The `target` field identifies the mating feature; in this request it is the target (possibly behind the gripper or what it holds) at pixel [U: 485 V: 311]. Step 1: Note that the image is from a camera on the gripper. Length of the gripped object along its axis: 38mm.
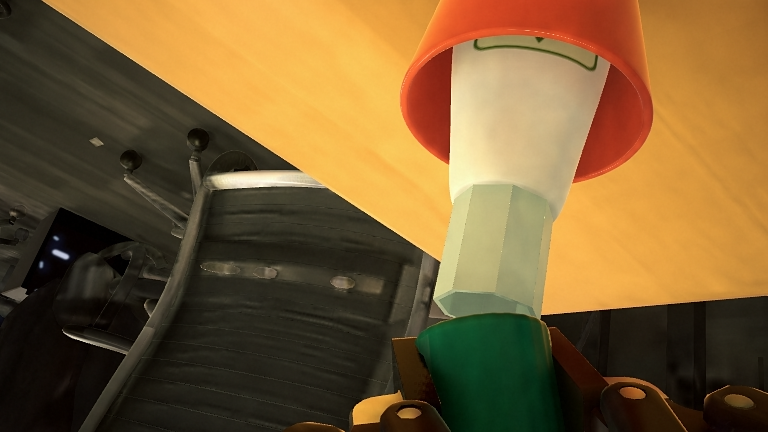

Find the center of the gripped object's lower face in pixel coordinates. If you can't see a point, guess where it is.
(480,332)
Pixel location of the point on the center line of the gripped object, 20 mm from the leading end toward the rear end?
(491,411)
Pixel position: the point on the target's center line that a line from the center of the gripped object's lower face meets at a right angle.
(481,337)
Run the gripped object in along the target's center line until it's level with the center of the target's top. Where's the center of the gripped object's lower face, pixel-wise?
(484,306)
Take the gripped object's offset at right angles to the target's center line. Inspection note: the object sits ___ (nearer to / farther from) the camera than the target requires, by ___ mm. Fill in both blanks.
Nearer to, 3.4 mm
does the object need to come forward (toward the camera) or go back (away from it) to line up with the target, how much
back, 3.4 mm
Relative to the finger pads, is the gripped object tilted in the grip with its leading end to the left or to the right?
Right
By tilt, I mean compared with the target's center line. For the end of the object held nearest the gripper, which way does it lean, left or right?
right
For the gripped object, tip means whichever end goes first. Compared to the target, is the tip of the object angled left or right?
Left.
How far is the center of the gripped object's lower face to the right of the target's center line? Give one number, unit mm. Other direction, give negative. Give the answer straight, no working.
-0.5
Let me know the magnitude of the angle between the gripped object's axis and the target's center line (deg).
17°
